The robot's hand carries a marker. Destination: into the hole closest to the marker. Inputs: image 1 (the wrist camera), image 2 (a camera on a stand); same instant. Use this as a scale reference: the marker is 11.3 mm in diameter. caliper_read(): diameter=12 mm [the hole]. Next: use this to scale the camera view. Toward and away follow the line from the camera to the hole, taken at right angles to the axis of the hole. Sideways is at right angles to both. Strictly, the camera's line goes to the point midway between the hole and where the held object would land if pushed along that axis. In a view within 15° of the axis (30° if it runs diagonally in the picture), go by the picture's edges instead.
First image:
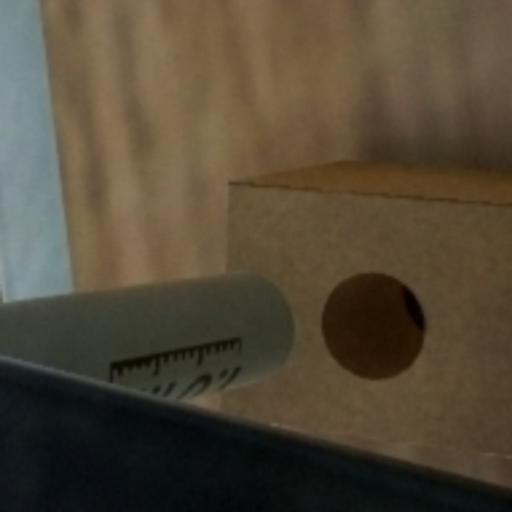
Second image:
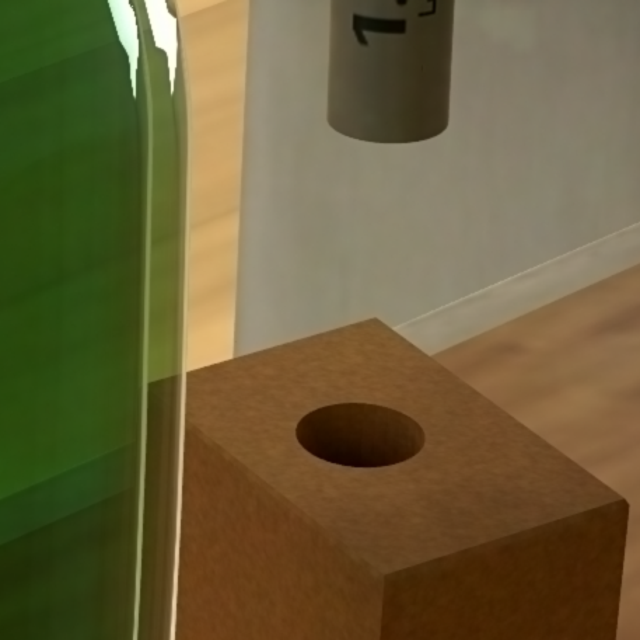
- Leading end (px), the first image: (244, 327)
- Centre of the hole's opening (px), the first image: (372, 325)
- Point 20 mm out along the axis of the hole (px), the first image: (312, 351)
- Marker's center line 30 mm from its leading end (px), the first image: (90, 355)
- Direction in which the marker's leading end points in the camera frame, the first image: [0.53, 0.03, 0.85]
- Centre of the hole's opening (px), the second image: (360, 434)
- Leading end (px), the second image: (387, 122)
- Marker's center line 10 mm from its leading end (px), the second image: (392, 18)
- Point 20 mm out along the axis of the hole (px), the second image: (373, 244)
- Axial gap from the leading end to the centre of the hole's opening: 29.8 mm
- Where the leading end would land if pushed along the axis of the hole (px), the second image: (367, 408)
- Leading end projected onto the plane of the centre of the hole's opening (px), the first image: (341, 292)

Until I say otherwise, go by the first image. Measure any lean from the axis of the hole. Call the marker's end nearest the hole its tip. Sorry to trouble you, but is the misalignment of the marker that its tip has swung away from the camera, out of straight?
No

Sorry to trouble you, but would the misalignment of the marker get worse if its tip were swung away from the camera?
No

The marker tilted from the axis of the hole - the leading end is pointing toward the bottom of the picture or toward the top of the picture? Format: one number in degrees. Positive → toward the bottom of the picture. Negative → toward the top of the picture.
+4

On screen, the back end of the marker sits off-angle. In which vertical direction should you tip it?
Down

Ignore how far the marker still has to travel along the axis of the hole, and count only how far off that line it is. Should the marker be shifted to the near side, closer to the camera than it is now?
Yes
